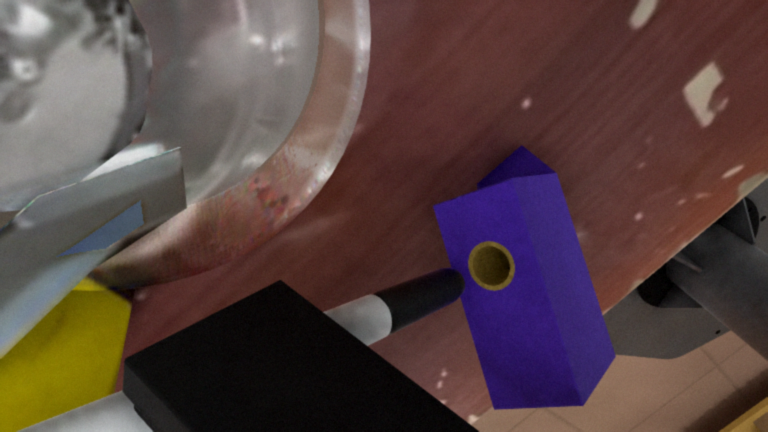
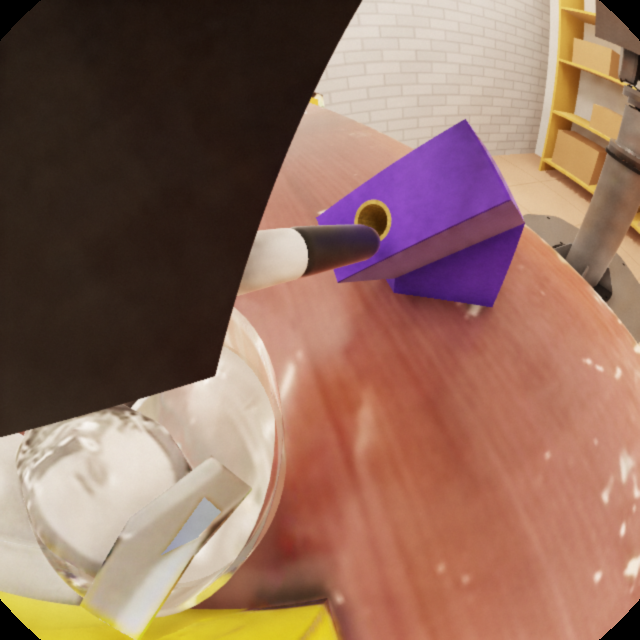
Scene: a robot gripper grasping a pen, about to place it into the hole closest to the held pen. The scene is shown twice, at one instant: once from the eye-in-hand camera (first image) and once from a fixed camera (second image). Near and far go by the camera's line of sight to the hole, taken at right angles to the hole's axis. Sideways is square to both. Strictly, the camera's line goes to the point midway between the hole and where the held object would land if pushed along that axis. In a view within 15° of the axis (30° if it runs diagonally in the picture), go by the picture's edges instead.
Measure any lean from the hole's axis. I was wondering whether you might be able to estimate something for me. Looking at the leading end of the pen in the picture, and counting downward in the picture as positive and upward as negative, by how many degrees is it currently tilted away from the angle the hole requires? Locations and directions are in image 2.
-6°
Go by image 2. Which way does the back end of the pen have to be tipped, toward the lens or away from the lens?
Away from the lens
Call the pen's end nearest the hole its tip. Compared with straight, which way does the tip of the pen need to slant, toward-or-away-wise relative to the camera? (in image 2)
Toward the camera
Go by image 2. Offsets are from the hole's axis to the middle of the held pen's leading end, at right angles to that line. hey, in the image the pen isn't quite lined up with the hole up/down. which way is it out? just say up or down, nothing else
down
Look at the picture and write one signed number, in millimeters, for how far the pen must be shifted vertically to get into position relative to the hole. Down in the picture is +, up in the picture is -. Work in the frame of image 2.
-6 mm
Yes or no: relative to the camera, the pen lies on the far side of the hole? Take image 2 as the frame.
No
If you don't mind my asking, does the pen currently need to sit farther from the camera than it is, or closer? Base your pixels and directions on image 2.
farther
